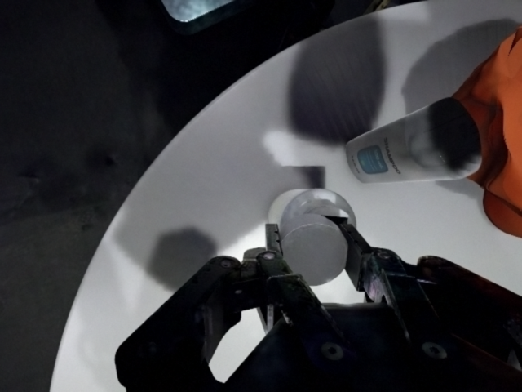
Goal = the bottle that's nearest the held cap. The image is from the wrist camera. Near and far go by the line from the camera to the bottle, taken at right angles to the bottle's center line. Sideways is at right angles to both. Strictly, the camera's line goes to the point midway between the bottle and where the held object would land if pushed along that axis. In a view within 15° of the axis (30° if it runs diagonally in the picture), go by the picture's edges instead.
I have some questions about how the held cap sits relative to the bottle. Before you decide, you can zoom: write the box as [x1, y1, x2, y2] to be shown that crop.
[220, 120, 400, 300]
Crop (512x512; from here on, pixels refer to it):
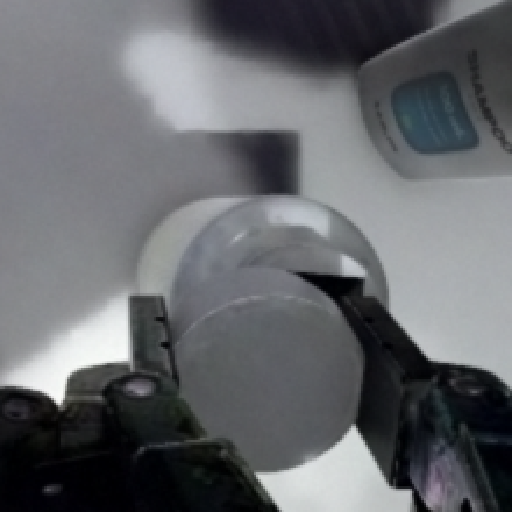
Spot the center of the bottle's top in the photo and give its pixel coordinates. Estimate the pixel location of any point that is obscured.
(314, 321)
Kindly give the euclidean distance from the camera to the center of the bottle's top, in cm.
18.4 cm
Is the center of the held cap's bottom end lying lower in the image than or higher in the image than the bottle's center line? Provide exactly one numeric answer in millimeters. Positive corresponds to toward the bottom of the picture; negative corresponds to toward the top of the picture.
11
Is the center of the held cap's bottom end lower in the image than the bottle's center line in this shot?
yes
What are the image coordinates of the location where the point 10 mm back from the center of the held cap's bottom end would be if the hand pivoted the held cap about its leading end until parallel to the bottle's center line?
(264, 354)
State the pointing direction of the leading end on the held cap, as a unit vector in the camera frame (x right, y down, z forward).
[-0.02, -0.35, 0.94]
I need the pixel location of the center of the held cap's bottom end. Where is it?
(250, 346)
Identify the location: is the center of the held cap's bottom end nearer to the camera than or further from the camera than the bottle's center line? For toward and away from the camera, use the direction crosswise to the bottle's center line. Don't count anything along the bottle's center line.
nearer
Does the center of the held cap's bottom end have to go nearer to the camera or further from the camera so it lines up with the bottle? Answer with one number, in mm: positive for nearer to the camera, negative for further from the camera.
-13
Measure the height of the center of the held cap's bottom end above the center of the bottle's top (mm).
7
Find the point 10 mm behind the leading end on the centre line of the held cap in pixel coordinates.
(259, 371)
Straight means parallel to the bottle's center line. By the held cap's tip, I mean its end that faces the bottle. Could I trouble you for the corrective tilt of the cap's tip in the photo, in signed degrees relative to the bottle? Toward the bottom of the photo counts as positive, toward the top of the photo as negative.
+19.6°
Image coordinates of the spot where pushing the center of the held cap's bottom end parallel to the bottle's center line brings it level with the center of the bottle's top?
(242, 340)
